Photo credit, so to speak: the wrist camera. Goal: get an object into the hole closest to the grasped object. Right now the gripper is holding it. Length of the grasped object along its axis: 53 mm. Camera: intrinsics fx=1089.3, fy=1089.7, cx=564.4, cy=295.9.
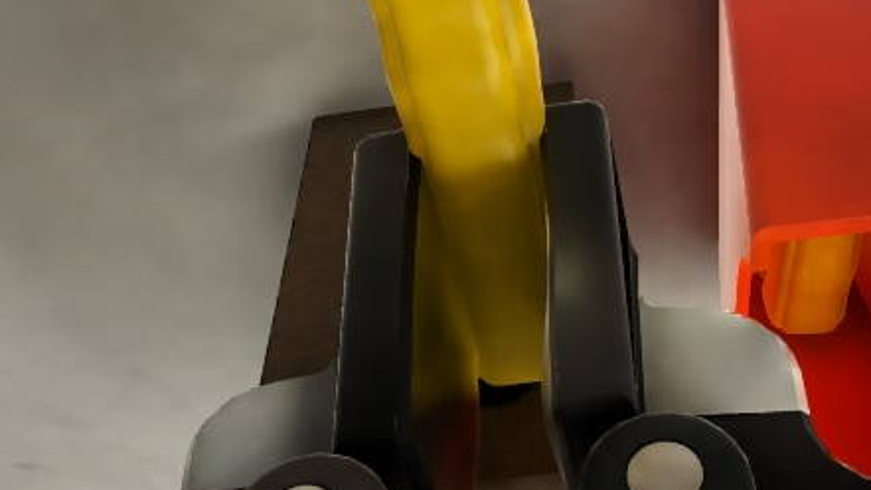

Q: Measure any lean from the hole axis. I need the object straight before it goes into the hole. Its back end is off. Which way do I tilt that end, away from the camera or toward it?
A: Toward the camera.
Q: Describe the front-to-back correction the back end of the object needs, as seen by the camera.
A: Leaning toward the camera
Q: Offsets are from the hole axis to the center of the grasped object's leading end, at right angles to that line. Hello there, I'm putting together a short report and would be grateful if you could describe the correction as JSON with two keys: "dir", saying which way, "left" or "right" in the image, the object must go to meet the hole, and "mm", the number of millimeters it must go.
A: {"dir": "left", "mm": 5.5}
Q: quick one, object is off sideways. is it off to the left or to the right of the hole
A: to the right
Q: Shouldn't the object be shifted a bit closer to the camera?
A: No
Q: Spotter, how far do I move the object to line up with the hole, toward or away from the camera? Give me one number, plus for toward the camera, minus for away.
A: -5.2 mm
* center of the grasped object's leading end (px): (528, 356)
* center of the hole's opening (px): (481, 364)
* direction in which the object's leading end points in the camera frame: [0.14, 0.76, 0.63]
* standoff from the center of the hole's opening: 5.0 mm
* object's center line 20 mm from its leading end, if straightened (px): (496, 219)
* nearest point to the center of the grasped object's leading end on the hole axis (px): (472, 335)
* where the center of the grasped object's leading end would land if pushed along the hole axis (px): (535, 385)
